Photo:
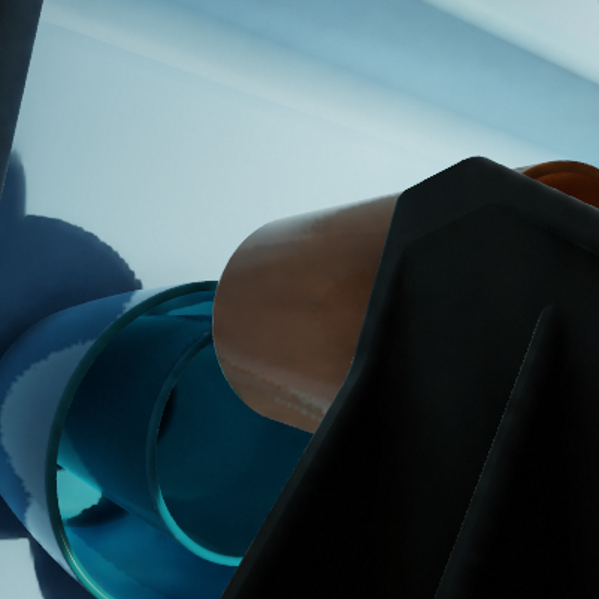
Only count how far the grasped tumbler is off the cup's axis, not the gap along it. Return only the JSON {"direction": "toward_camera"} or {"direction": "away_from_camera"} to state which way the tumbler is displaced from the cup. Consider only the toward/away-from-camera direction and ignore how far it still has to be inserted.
{"direction": "toward_camera"}
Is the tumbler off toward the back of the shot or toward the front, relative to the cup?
Toward the front
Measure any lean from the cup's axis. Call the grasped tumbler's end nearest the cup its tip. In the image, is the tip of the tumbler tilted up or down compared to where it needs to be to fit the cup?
down
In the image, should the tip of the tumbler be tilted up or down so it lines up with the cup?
up
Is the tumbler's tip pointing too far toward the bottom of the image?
Yes
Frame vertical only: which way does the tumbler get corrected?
Toward the bottom
